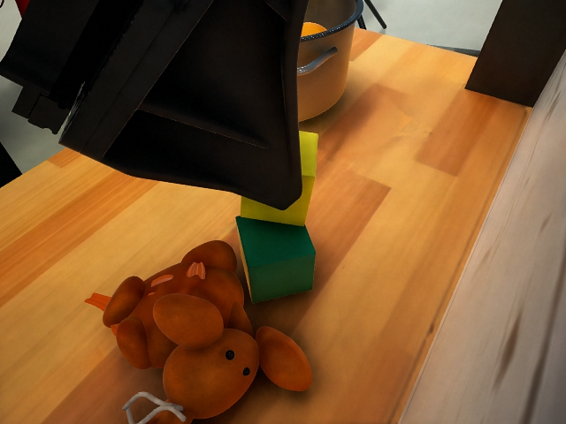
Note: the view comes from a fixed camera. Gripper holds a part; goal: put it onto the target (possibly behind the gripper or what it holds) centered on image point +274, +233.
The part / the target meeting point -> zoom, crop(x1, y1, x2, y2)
crop(200, 100, 380, 280)
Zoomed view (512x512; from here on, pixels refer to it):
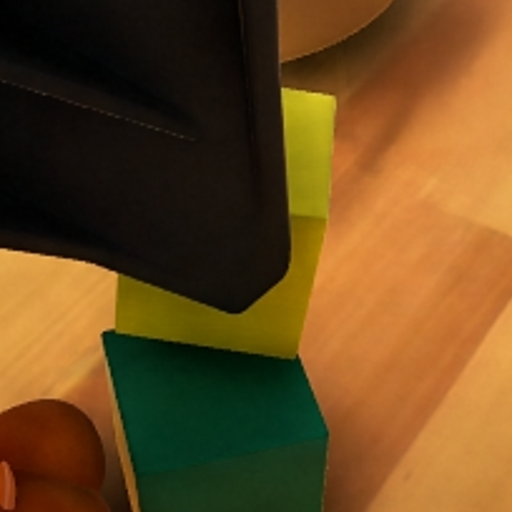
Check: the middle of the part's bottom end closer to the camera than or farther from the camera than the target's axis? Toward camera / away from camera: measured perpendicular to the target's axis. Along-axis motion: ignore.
farther
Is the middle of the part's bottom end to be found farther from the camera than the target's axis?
yes
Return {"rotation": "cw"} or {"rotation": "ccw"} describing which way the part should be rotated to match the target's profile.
{"rotation": "ccw"}
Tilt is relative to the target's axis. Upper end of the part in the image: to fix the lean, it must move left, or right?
left
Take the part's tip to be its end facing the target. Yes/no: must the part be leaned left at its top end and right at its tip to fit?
yes
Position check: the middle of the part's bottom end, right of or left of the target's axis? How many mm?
1.3 mm right
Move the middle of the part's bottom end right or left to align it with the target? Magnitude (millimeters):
1.3 mm left
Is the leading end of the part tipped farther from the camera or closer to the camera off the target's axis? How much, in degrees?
1° closer
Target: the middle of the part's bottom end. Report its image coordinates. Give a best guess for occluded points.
(215, 281)
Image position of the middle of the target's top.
(210, 379)
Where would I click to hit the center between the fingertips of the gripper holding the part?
(249, 210)
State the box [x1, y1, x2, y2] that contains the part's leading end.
[113, 210, 306, 361]
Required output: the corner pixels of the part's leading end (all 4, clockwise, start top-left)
(143, 210), (306, 235), (296, 361), (113, 334)
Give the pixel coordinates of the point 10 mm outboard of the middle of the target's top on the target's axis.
(209, 336)
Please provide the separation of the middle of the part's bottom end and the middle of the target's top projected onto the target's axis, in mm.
3.1
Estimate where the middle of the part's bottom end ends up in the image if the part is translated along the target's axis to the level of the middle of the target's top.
(215, 295)
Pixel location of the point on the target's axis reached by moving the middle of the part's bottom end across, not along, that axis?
(210, 366)
